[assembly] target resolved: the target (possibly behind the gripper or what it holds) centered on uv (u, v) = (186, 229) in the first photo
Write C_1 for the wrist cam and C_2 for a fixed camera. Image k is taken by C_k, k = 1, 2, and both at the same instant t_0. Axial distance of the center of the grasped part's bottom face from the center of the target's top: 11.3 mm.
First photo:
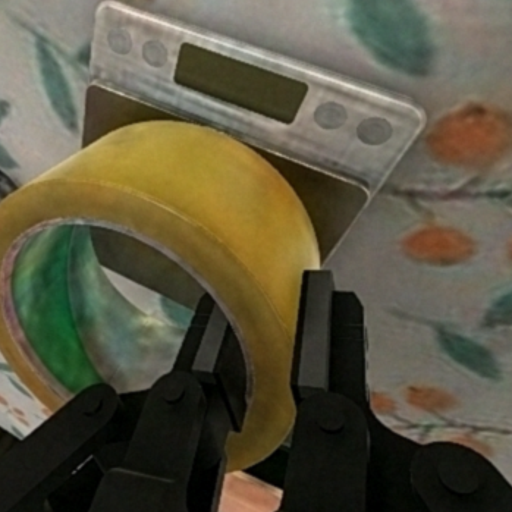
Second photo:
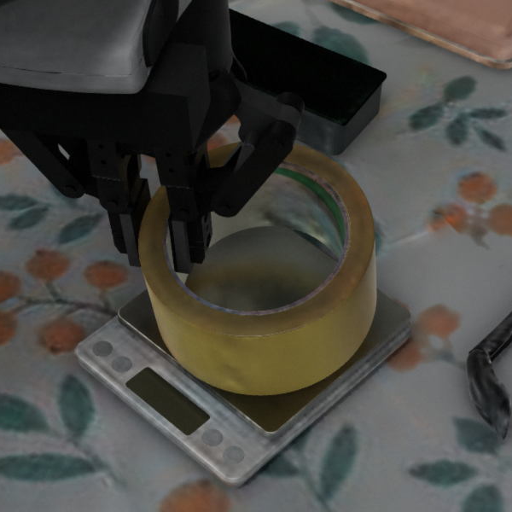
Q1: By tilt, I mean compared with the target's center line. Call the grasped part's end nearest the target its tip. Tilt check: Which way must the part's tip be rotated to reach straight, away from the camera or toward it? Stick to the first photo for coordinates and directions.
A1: The tip must be rotated 11° toward the camera.
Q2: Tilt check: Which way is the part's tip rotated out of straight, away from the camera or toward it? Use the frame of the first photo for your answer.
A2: The tip is rotated 11° away from the camera.
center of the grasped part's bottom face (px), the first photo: (176, 249)
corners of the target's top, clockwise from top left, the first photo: (84, 77), (379, 191), (265, 346), (72, 252)
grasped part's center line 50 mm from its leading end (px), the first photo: (115, 338)
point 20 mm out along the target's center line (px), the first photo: (167, 264)
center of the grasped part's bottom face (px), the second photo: (265, 296)
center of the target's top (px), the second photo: (264, 313)
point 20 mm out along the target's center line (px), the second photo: (265, 284)
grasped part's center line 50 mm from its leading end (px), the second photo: (256, 236)
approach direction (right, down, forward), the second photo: [-0.04, 0.72, 0.70]
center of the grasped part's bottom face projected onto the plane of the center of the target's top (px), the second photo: (264, 312)
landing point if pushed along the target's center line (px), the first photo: (186, 230)
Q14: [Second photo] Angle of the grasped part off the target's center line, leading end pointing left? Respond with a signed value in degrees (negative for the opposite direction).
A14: -6
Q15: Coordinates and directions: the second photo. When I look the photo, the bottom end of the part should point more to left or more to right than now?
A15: left
